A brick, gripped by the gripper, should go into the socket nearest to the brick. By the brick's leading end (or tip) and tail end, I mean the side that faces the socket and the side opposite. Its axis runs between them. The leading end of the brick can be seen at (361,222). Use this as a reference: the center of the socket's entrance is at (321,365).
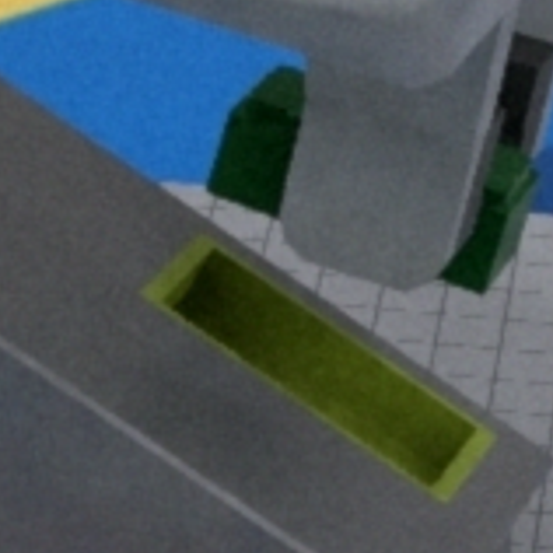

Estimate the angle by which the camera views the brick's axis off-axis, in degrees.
69 deg

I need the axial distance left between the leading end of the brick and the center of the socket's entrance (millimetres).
17.5 mm

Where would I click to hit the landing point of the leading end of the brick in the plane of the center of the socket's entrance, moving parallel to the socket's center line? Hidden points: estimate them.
(281,346)

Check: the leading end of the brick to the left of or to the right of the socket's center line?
left

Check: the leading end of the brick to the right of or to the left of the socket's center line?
left

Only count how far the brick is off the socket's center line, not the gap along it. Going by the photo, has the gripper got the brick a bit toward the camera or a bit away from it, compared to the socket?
A bit toward the camera, 1.4 mm.

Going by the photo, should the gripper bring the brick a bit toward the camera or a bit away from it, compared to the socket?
A bit away from the camera, 1.4 mm.

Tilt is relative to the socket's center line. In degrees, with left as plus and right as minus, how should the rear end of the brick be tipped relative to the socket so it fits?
-15°

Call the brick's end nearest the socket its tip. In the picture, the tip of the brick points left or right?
right
